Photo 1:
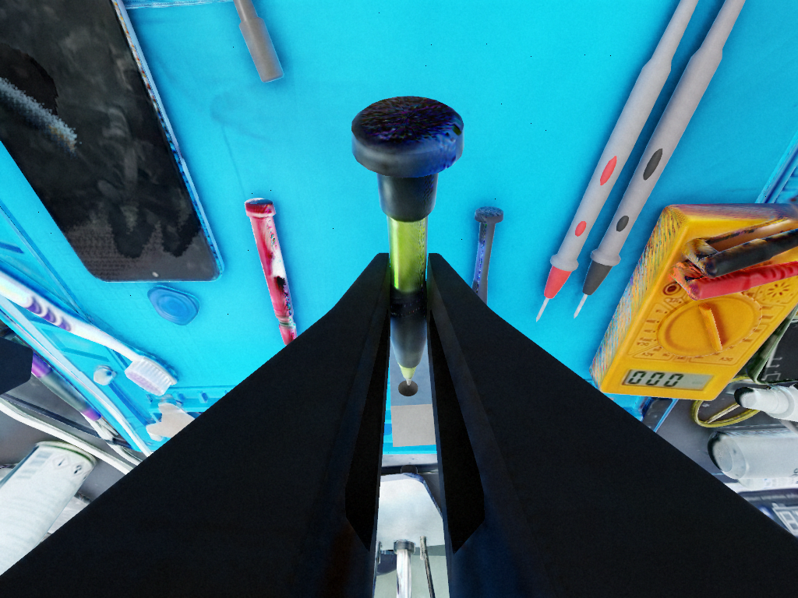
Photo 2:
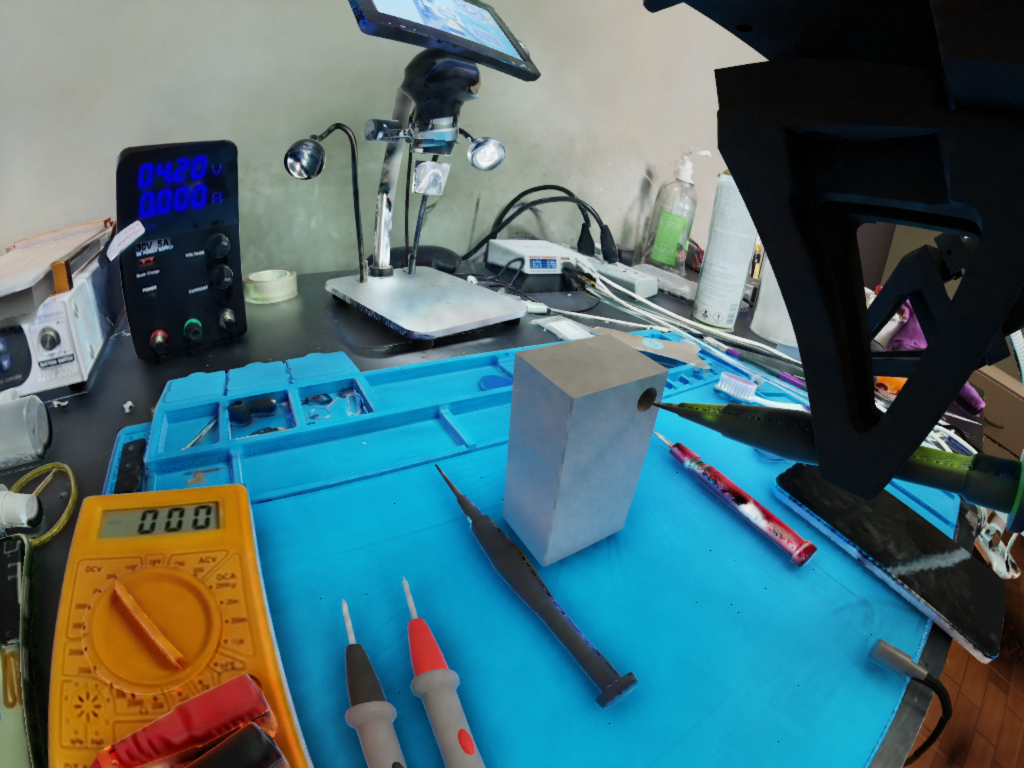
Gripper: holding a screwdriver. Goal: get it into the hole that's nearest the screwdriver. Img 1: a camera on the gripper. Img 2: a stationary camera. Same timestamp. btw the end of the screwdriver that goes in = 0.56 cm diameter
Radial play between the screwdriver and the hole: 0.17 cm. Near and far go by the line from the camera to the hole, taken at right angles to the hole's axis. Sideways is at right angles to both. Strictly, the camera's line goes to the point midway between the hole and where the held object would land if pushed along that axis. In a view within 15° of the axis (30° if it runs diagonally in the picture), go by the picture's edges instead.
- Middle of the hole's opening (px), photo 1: (408, 388)
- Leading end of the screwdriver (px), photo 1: (408, 384)
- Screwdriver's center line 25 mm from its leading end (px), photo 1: (408, 359)
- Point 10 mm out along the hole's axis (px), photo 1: (407, 372)
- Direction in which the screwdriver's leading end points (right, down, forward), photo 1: [0.03, 0.58, 0.81]
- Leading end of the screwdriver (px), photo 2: (653, 403)
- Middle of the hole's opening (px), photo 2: (647, 399)
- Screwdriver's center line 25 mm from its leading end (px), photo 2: (719, 418)
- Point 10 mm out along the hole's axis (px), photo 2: (669, 415)
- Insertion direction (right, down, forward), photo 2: [-0.51, -0.46, 0.73]
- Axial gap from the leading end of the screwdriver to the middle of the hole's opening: 3 mm
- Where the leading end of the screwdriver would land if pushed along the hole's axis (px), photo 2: (646, 398)
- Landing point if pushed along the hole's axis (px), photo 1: (408, 388)

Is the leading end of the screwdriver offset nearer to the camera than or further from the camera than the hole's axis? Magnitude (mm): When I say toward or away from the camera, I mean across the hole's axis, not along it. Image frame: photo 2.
0 mm

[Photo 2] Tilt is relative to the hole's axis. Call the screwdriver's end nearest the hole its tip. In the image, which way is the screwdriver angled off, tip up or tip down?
Tip down

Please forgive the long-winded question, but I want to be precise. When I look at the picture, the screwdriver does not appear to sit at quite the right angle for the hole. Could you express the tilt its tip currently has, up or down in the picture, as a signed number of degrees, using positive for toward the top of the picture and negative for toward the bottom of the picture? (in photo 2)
-17°

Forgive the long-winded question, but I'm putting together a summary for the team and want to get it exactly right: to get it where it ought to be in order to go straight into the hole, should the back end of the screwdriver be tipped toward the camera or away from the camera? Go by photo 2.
Away

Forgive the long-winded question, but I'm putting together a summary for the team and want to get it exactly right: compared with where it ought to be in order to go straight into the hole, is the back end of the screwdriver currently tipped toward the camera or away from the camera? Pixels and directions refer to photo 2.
Toward

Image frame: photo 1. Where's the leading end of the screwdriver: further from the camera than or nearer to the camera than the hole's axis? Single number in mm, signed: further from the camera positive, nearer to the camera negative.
0
